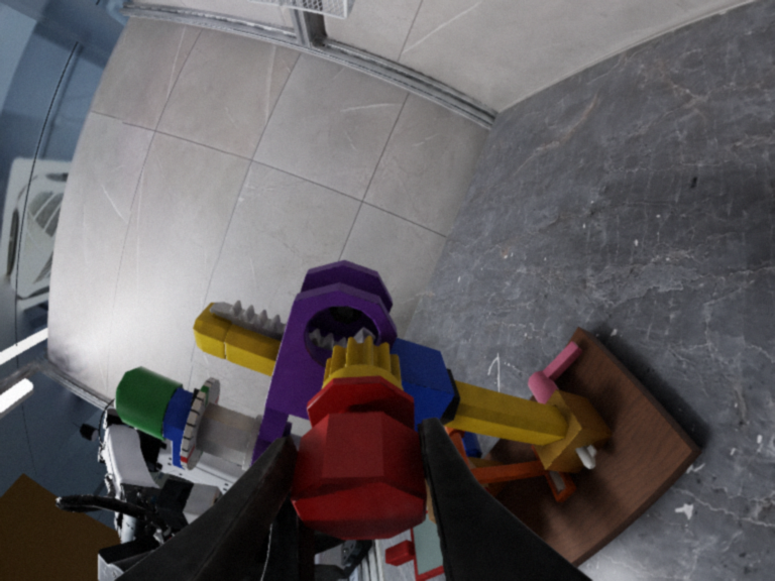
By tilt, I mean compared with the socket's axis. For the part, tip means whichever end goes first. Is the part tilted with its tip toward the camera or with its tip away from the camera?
It's tilted 3° with its tip toward the camera.

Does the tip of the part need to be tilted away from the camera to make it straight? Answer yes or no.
yes

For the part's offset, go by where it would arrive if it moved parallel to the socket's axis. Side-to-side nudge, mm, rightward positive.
-8.5 mm

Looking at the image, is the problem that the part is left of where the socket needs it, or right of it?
It's right of it.

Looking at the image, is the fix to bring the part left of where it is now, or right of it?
The fix is to bring it left.

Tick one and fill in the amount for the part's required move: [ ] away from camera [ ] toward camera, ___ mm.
Toward camera, 4.3 mm

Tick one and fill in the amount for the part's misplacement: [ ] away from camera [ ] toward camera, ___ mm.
Away from camera, 4.3 mm

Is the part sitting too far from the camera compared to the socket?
Yes

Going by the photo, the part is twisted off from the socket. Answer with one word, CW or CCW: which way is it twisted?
CW

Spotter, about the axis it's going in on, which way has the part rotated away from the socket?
Clockwise
